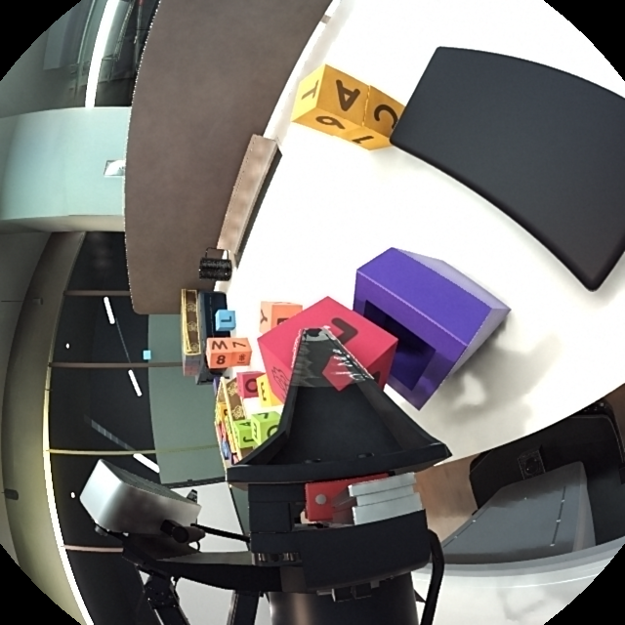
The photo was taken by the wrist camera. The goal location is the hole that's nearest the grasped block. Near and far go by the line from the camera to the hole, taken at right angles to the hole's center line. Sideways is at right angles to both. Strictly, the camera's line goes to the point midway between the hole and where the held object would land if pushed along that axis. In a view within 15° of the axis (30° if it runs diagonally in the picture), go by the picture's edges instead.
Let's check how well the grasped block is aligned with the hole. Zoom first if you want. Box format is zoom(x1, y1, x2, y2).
zoom(270, 180, 510, 420)
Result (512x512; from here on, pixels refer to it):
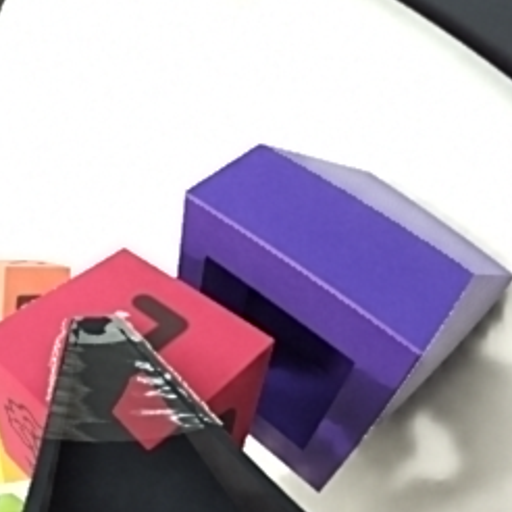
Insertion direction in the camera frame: [0.75, -0.51, 0.42]
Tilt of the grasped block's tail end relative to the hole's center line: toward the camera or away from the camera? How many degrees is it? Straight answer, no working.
Toward, 5°
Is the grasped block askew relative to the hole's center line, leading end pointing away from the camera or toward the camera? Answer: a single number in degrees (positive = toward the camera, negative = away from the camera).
-5
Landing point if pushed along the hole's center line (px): (226, 321)
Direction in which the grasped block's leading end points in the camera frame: [0.74, -0.46, 0.48]
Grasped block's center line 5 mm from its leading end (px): (174, 365)
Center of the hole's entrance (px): (259, 360)
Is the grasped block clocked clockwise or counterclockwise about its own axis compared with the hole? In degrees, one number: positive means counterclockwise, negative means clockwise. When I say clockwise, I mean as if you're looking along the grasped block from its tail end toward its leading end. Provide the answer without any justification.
+6
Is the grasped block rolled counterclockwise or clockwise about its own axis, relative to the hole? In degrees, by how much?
Counterclockwise, 6°
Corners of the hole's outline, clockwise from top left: (205, 254), (355, 362), (303, 451), (188, 357)
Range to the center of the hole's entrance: 16.8 cm
